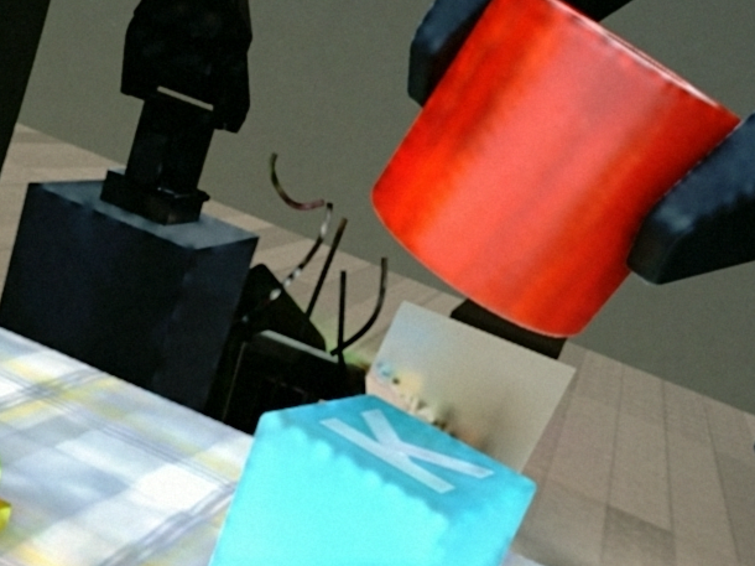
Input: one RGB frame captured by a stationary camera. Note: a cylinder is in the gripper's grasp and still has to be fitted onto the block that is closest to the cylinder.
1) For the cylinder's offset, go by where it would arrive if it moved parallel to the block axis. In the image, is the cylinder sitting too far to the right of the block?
No
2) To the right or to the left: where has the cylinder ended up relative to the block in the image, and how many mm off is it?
To the left, 0.8 mm
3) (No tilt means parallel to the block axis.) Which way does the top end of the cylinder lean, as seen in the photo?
Right
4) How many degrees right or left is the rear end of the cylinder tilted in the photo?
13.6° right.
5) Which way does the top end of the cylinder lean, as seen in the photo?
Right
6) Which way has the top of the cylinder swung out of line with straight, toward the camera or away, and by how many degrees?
Toward the camera, 7.2°
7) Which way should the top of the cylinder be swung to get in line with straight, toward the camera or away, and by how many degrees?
Away from the camera, 7.2°
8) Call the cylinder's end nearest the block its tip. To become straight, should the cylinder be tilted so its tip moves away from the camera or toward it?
It should be tilted so its tip moves toward the camera.
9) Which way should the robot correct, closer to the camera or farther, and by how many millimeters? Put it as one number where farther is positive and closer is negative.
+3.0 mm
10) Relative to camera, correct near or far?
Far
